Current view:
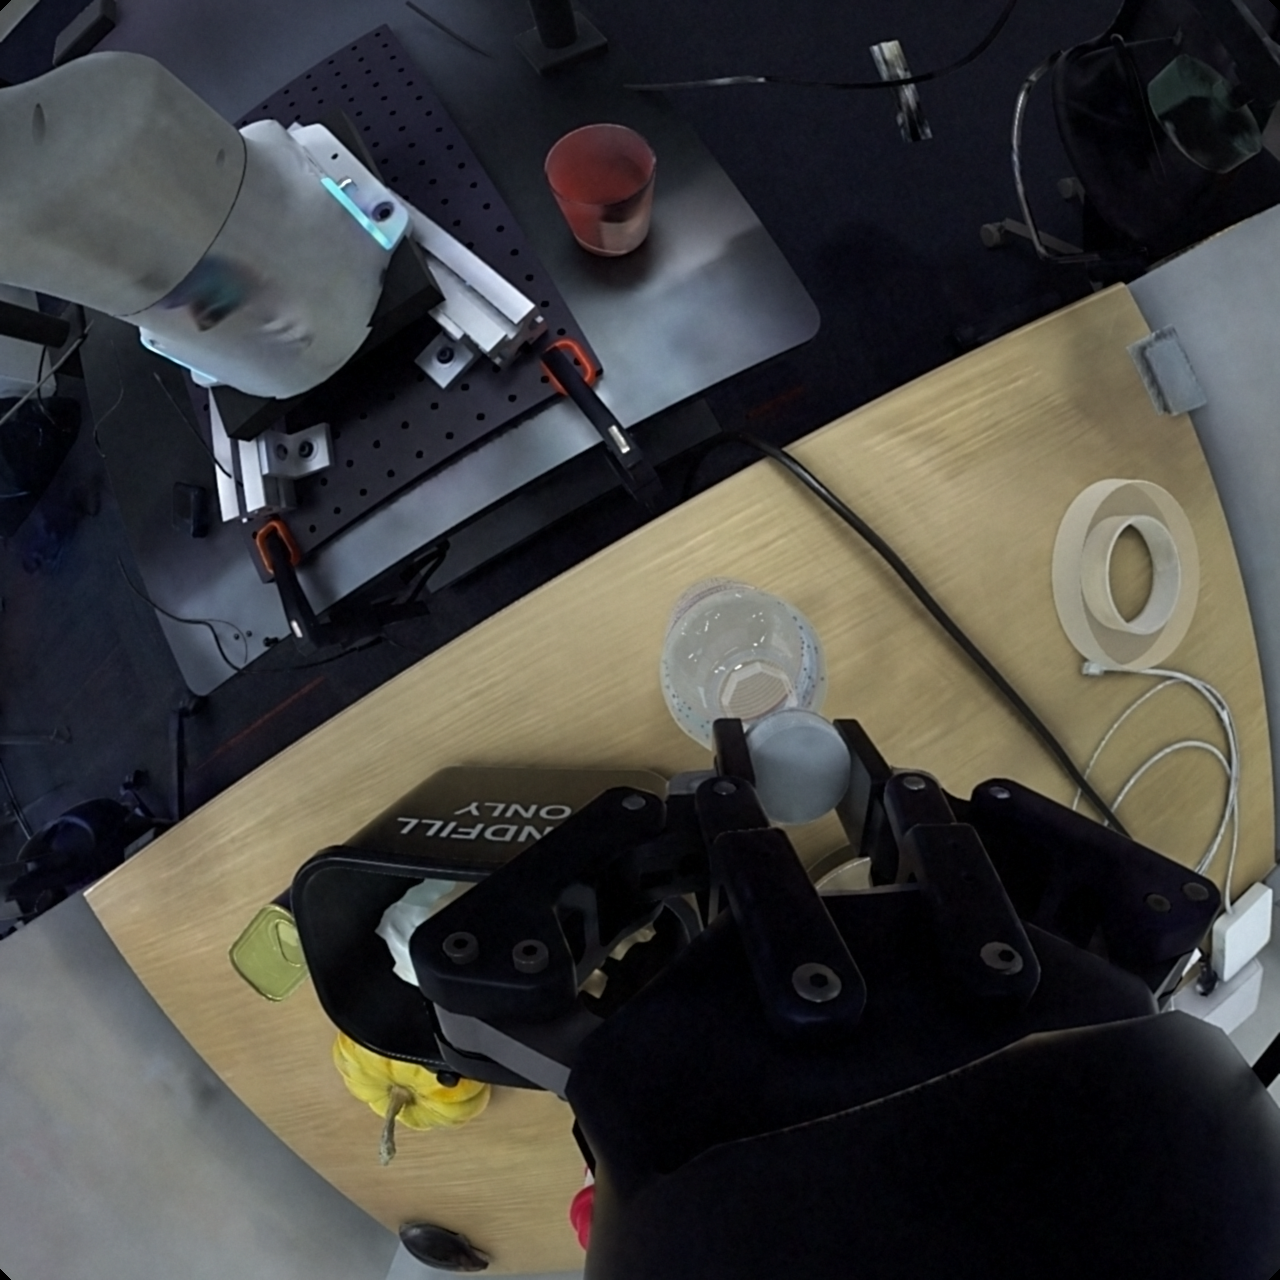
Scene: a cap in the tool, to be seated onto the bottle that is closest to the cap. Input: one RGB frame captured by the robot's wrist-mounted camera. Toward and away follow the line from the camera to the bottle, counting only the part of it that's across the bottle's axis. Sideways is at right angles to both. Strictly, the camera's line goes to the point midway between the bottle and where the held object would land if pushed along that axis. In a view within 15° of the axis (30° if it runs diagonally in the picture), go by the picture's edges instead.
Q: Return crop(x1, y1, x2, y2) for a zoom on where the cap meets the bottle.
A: crop(650, 590, 910, 850)
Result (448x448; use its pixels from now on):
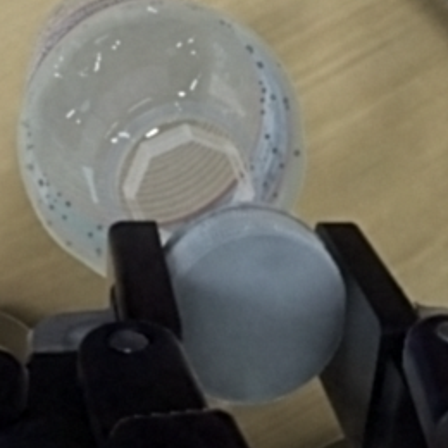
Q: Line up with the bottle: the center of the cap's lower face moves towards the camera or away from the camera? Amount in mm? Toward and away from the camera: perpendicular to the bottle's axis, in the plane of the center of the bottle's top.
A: Towards, 7.6 mm
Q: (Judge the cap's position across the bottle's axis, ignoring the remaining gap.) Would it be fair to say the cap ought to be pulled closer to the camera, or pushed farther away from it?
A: pulled
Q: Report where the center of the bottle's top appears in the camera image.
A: (191, 196)
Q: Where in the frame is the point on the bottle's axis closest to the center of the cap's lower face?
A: (220, 250)
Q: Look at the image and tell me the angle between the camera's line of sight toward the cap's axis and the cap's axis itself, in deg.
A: 22°
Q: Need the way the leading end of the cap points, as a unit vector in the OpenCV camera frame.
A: [0.05, -0.13, 0.99]
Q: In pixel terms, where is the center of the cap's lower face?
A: (241, 292)
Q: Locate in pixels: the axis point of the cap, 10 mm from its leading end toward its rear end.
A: (253, 314)
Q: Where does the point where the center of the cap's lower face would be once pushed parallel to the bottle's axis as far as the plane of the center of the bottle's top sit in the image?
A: (208, 232)
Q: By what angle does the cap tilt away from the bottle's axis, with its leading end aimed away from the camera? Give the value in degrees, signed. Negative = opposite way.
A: 0
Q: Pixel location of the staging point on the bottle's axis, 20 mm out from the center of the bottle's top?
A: (207, 226)
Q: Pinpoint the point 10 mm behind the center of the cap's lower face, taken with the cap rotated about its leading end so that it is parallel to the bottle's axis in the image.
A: (253, 315)
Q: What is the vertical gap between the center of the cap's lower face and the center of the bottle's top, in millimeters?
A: 33.3 mm
